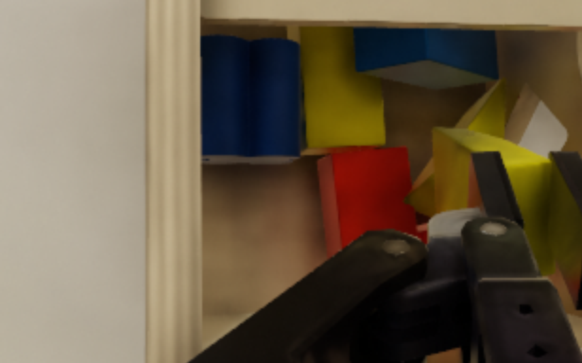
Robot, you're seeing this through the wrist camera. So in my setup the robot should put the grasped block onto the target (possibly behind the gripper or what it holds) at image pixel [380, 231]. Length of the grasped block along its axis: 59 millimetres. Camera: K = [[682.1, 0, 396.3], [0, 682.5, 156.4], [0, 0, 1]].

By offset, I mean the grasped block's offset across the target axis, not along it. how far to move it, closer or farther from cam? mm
closer, 18 mm

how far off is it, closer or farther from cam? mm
farther, 18 mm

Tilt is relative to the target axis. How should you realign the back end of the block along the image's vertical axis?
Tilt it up

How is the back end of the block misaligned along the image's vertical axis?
Tilted down

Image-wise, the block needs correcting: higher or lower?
Lower

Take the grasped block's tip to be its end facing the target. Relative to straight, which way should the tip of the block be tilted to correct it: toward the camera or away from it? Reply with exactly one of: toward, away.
toward

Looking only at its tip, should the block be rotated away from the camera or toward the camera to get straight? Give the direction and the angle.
Toward the camera, 4°
